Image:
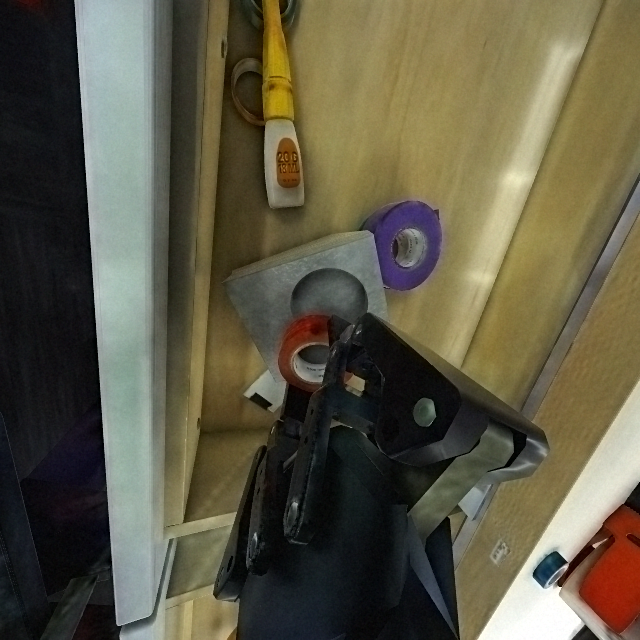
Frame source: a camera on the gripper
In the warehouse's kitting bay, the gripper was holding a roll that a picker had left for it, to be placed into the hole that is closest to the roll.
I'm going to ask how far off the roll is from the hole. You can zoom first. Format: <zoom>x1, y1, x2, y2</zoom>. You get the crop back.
<zoom>200, 230, 400, 430</zoom>
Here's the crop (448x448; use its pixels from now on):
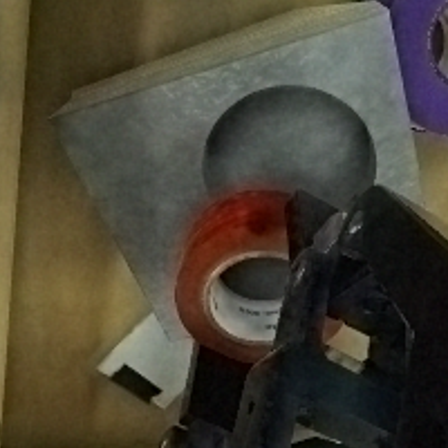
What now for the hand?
Shift the roll 8.0 mm right and 29.0 mm toward the camera. Then guide it straight in.
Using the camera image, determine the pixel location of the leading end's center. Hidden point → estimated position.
(263, 261)
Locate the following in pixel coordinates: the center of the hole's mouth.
(288, 172)
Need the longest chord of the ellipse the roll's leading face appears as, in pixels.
162
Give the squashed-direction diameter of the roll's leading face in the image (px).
134
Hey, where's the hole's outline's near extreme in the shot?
(288, 85)
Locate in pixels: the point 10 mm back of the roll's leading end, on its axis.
(263, 280)
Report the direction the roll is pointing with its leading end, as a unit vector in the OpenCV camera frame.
[0.00, -0.49, 0.87]
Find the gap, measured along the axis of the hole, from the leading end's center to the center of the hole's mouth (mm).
5.1
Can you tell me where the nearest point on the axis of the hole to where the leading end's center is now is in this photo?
(288, 180)
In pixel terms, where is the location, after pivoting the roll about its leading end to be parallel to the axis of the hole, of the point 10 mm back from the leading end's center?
(263, 280)
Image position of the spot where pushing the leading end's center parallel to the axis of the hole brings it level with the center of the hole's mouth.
(263, 252)
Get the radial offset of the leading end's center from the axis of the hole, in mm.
30.1
